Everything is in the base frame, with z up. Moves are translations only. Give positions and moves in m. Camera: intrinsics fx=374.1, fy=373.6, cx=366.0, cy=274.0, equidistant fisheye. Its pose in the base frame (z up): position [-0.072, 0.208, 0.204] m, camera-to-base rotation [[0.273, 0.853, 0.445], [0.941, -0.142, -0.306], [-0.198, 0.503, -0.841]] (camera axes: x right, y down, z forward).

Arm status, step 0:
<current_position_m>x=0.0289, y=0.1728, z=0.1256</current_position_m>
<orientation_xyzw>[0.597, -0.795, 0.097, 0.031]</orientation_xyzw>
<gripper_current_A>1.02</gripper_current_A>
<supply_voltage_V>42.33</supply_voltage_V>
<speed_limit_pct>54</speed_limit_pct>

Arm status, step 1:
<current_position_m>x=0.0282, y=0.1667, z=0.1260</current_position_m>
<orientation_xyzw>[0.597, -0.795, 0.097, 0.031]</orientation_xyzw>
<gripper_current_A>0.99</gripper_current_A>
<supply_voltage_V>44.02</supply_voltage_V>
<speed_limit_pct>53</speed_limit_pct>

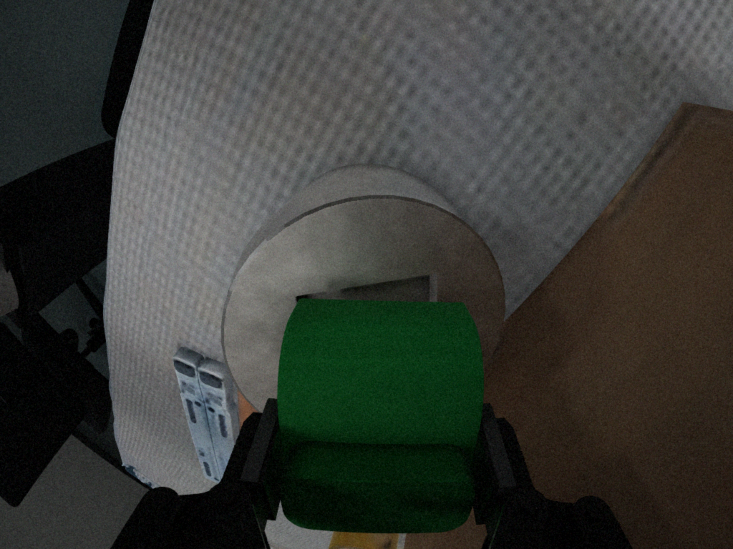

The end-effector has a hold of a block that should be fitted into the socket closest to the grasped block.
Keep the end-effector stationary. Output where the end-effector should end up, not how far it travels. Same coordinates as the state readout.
x=0.0282, y=0.1667, z=0.1260
